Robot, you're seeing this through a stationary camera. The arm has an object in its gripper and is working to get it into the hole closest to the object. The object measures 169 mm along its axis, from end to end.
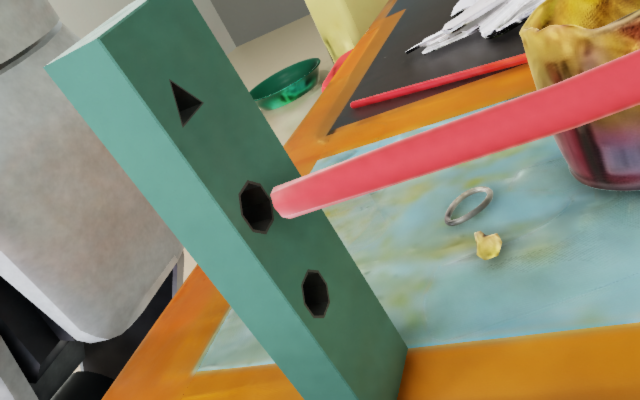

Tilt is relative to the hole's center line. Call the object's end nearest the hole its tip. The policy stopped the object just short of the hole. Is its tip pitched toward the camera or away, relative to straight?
Its tip is pitched away from the camera.
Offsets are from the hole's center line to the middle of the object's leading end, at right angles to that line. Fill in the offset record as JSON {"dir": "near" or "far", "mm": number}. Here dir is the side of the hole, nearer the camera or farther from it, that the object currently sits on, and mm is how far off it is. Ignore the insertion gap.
{"dir": "near", "mm": 1.4}
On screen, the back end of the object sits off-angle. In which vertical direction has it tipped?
Up
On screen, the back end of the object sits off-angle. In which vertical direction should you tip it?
Down
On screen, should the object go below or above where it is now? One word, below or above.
above
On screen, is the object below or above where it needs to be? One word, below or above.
below
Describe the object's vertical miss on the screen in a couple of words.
Too far down
